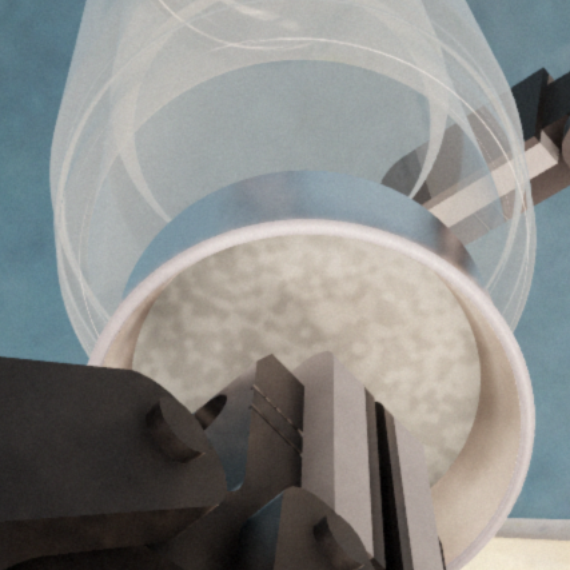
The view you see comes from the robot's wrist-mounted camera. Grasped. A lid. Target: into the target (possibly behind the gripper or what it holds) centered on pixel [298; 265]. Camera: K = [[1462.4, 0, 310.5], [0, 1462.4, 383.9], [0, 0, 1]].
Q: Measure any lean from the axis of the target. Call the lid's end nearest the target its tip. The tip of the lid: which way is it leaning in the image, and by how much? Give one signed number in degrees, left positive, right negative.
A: -3°
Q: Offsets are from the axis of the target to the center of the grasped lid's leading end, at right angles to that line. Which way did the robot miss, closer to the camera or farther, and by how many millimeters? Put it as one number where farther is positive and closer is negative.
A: +7 mm
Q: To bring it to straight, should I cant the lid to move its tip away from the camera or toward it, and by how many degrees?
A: Tip toward the camera, 4°
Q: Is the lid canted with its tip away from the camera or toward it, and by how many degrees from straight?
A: Tip away from the camera, 4°
